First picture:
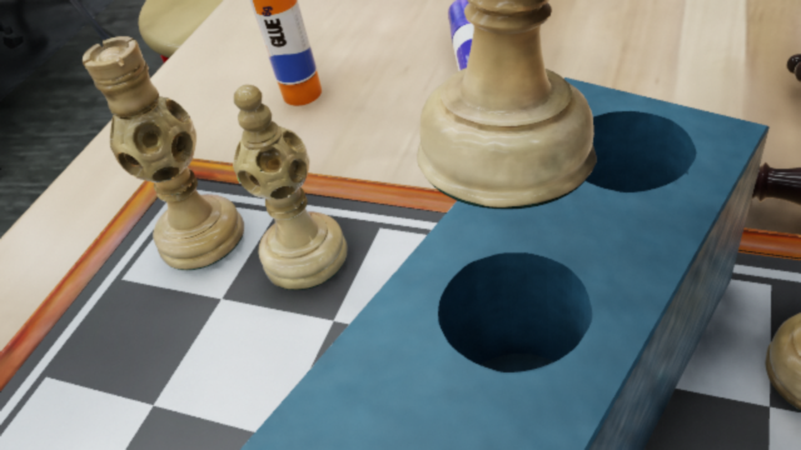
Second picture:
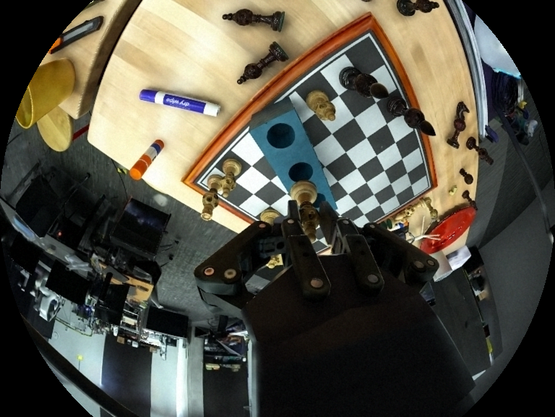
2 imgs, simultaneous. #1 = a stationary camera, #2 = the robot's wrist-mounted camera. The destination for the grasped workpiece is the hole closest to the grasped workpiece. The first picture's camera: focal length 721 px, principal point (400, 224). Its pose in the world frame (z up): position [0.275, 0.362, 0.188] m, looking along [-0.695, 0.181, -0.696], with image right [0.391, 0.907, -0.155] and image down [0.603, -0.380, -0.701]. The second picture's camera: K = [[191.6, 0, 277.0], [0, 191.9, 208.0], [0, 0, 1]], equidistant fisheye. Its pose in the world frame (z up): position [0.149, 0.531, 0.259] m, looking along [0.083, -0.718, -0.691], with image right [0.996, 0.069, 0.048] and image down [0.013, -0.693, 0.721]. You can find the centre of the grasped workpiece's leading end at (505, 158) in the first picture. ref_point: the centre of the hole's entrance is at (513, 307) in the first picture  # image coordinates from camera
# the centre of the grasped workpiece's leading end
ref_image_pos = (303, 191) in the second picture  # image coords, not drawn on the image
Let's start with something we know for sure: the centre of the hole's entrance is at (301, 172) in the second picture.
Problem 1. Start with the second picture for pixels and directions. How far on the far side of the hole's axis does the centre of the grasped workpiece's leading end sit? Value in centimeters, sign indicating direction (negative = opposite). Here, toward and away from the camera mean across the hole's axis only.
-0.2
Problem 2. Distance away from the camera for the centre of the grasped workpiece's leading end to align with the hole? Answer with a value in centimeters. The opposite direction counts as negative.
0.2
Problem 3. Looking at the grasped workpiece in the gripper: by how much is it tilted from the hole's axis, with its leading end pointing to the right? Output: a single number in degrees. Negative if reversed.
1
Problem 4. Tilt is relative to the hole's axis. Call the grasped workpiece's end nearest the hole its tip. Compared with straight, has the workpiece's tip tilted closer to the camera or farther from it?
Farther from the camera.
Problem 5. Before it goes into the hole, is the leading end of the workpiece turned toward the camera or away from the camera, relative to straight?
away
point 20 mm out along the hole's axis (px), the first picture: (508, 237)
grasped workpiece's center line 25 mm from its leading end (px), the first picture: (509, 12)
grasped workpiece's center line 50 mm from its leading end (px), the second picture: (309, 224)
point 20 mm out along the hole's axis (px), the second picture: (303, 183)
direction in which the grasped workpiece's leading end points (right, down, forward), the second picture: [0.00, -0.63, 0.78]
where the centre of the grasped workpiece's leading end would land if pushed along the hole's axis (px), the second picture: (299, 171)
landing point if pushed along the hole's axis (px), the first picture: (514, 295)
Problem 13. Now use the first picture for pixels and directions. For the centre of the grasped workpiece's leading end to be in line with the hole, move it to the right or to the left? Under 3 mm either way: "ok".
ok
